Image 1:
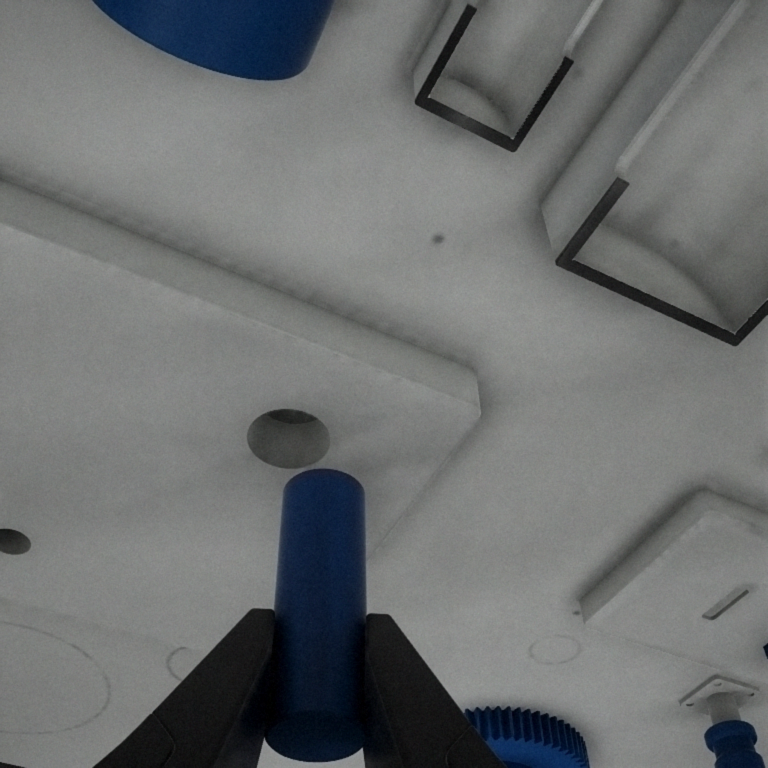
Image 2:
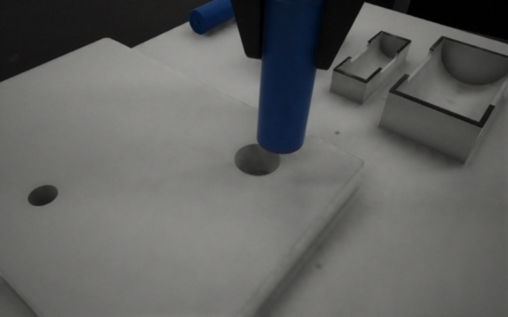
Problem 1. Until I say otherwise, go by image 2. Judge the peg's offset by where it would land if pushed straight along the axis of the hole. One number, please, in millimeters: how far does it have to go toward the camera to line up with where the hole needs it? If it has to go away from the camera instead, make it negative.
-3 mm

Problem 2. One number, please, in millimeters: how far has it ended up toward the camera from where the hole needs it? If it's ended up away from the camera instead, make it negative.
+3 mm

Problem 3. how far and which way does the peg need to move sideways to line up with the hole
7 mm left

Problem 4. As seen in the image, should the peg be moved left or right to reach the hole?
Left

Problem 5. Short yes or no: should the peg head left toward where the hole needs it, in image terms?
Yes
